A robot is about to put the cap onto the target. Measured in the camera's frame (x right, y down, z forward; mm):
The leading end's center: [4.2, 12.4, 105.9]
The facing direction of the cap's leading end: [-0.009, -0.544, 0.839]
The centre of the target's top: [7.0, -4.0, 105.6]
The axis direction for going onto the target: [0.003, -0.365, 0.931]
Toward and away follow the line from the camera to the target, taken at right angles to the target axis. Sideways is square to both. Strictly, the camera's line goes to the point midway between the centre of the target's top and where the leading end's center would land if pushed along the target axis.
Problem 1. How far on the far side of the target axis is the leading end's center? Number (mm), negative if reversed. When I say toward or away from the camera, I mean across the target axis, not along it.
14.9
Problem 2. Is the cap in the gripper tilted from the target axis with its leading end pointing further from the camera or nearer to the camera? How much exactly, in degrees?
12 degrees nearer
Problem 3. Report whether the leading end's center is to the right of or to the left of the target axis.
left
